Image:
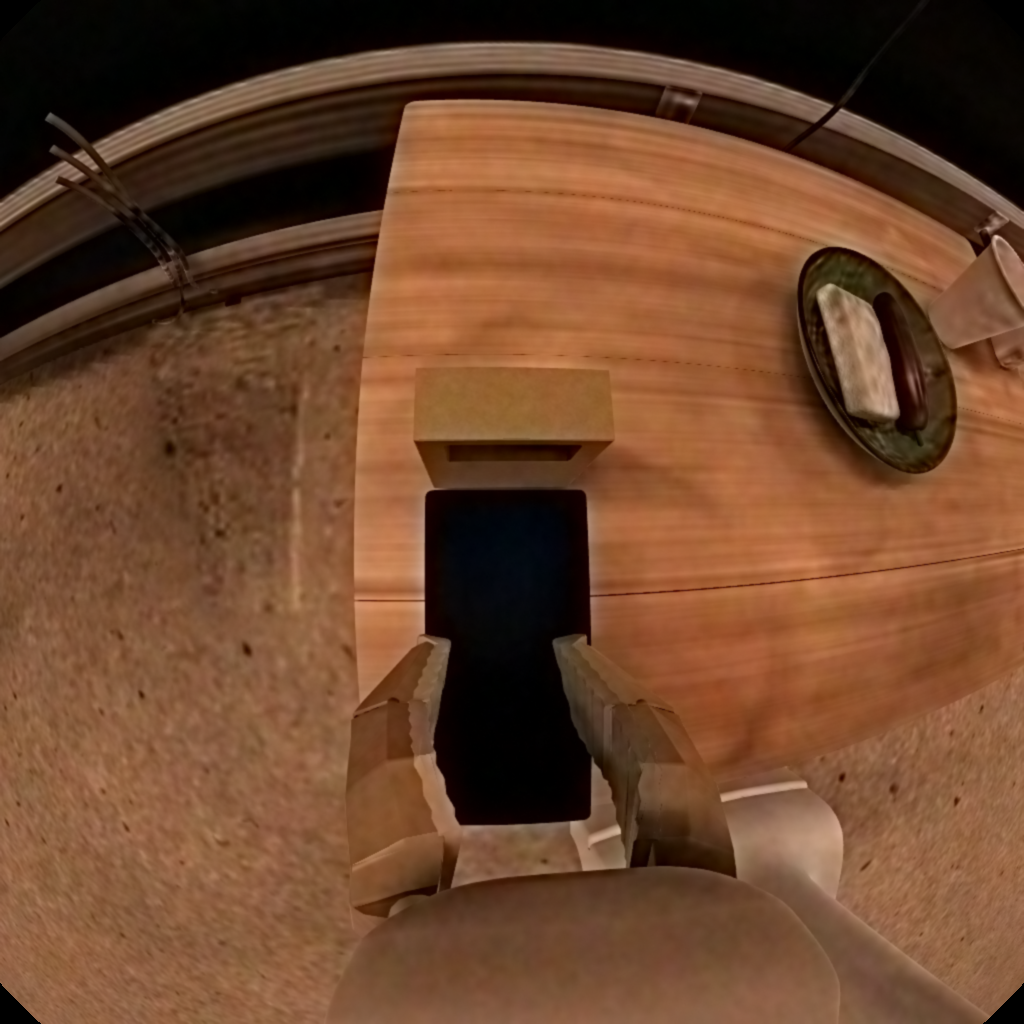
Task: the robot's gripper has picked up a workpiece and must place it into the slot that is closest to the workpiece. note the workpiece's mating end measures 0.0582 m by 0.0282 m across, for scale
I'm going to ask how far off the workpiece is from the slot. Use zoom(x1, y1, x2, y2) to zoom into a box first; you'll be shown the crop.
zoom(160, 310, 770, 920)
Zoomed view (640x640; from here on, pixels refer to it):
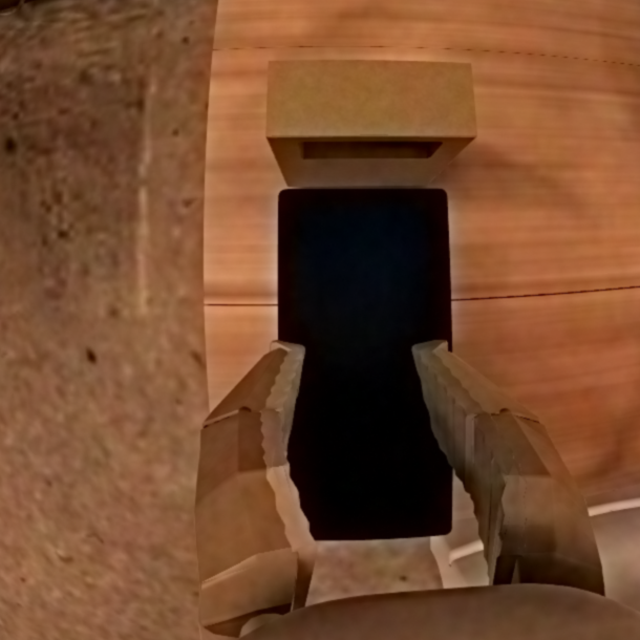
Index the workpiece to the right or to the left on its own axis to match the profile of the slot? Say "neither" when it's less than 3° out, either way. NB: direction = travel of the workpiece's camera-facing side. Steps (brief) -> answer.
Across its leading end, its midline runs from (282, 194) to (439, 193)
Matched to the slot, that would run from (282, 194) to (439, 194)
So it's rolled about 1° to the left
Answer: neither
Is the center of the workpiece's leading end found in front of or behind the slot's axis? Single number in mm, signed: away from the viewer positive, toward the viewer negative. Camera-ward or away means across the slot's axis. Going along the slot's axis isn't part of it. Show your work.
Leading end at (361, 194), slot at (368, 150)
Gap along the axis ≈ 23.8 mm
Pushed straight in, it lands at (360, 130)
Its miss has a component of 19.6 px toward the viewer
Scale that way ≈ 0.68 px/mm
Offset = 19.6 / 0.68 = 28.8 mm
Answer: -28.8
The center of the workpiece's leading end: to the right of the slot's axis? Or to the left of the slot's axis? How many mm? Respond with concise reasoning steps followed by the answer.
Leading end at (361, 194), slot at (368, 150)
Gap along the axis ≈ 23.8 mm
Pushed straight in, it lands at (360, 130)
Its miss has a component of 8.2 px to the left
Scale that way ≈ 2.51 px/mm
Offset = 8.2 / 2.51 = 3.3 mm
Answer: left, 3.3 mm
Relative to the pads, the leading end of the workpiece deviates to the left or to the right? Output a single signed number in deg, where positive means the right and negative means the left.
-2
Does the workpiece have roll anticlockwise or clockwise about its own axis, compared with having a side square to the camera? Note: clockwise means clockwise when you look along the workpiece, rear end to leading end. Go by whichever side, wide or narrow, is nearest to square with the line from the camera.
clockwise
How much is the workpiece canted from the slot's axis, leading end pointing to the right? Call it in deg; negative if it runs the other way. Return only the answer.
0
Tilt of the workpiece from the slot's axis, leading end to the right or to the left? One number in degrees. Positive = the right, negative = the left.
0
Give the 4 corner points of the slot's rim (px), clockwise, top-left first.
(297, 141), (444, 141), (430, 158), (301, 159)
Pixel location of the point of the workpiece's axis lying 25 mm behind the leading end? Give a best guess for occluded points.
(362, 263)
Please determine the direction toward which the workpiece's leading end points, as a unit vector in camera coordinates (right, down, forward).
[-0.02, -0.99, 0.14]
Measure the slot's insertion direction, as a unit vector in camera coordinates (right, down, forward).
[-0.02, -0.99, 0.13]
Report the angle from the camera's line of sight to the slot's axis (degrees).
75°
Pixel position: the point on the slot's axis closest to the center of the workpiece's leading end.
(370, 205)
